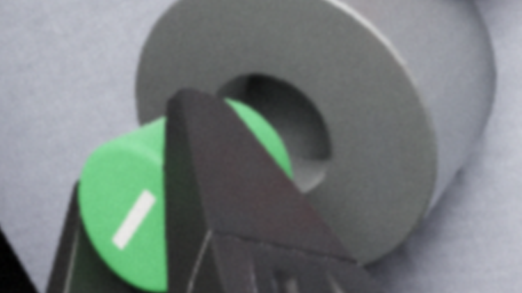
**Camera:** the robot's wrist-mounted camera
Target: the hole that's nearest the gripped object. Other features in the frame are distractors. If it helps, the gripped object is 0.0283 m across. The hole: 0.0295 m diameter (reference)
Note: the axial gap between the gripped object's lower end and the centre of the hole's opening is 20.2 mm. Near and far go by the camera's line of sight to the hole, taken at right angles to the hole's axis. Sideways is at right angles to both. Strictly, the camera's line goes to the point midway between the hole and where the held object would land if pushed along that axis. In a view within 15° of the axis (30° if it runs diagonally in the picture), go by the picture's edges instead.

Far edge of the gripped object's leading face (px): [192, 201]
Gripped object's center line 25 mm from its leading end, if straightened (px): [159, 230]
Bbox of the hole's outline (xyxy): [207, 73, 331, 196]
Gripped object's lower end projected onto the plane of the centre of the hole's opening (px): [279, 123]
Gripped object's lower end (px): [231, 166]
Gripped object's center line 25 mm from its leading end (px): [149, 211]
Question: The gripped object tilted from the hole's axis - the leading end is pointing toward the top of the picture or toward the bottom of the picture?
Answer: Down
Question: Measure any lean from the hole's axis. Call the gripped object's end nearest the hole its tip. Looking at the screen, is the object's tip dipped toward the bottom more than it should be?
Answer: Yes
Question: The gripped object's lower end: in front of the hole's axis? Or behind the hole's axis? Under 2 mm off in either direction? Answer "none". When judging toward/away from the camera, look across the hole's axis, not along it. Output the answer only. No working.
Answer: In front
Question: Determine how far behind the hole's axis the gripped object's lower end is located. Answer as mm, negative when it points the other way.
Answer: -4.9
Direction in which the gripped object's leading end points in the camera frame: [0.70, -0.31, 0.65]
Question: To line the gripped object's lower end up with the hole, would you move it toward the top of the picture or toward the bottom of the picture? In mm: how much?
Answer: Down, 0.3 mm
